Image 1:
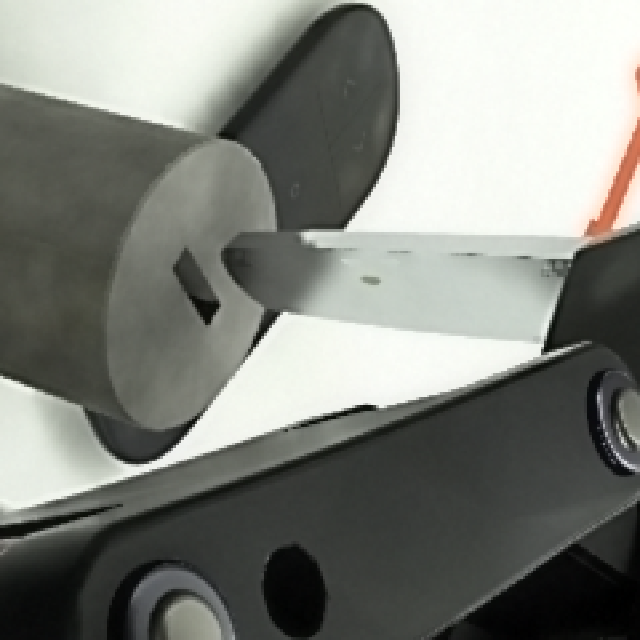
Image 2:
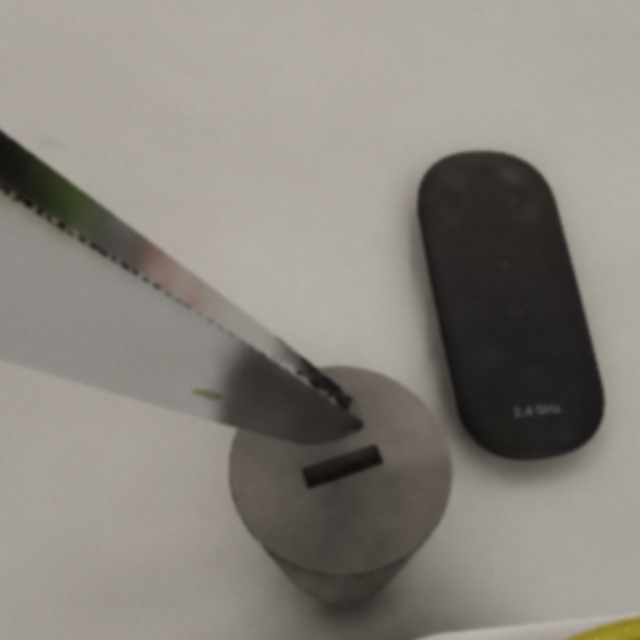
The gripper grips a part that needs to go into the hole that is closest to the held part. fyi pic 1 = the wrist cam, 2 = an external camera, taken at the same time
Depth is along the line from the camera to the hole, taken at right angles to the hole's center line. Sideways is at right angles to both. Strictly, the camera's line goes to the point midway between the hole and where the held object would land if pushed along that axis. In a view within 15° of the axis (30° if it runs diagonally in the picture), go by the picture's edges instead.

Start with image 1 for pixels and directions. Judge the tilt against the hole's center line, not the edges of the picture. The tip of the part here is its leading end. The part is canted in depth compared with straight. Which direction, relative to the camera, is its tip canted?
Away from the camera
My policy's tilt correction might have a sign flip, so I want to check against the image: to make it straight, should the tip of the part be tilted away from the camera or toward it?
The tip should be tilted toward the camera.
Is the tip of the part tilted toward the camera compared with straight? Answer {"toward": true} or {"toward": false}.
{"toward": false}
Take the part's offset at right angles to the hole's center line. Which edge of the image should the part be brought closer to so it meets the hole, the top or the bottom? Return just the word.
bottom
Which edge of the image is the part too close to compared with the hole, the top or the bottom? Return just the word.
top
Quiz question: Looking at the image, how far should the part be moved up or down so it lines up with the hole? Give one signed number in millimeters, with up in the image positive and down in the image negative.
-4.1 mm
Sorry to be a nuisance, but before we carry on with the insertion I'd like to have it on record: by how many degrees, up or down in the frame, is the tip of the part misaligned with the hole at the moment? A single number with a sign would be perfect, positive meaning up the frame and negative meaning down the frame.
-6°
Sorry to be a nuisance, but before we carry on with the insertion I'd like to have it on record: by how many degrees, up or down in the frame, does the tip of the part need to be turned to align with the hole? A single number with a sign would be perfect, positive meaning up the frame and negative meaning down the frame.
+6°
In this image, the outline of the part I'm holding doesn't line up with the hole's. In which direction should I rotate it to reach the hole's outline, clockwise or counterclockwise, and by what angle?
Counterclockwise, 9°.
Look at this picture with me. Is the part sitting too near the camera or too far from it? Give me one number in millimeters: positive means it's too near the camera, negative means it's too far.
-3.7 mm
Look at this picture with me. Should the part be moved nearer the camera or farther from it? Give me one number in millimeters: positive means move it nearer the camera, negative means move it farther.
+3.7 mm
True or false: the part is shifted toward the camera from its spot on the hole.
False
